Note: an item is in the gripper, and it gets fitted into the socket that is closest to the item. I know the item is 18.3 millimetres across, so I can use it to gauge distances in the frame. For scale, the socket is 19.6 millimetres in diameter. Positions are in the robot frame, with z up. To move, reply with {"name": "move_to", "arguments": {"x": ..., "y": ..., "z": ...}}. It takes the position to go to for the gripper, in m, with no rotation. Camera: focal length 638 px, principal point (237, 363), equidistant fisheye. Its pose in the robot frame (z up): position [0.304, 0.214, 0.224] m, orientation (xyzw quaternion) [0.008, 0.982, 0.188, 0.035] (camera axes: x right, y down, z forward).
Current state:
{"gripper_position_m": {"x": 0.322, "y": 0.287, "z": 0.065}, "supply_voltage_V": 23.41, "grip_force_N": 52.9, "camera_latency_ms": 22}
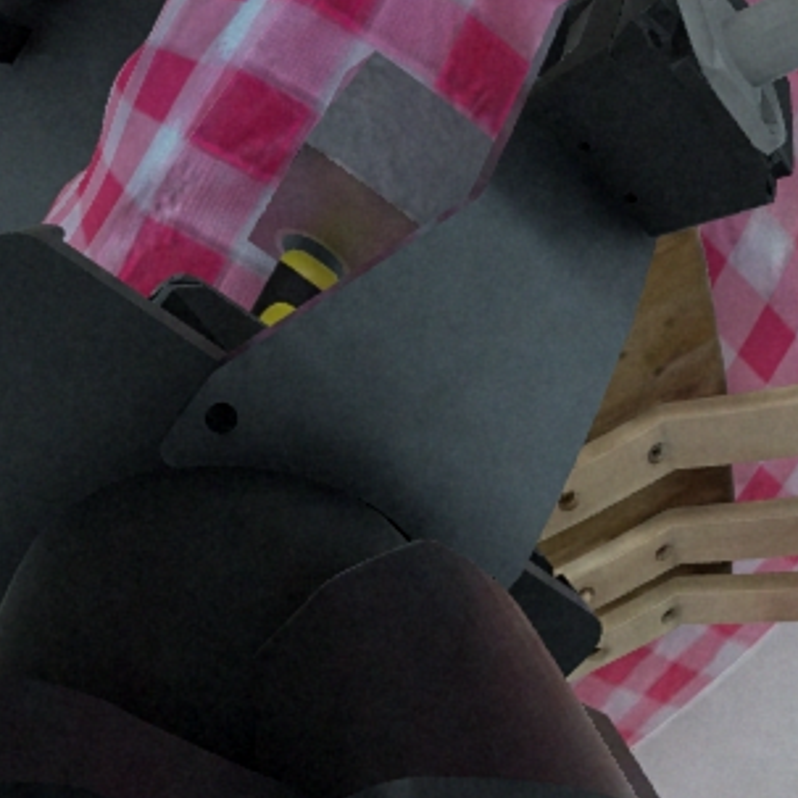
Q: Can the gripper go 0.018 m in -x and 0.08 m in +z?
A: {"name": "move_to", "arguments": {"x": 0.304, "y": 0.287, "z": 0.145}}

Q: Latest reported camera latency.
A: 22 ms
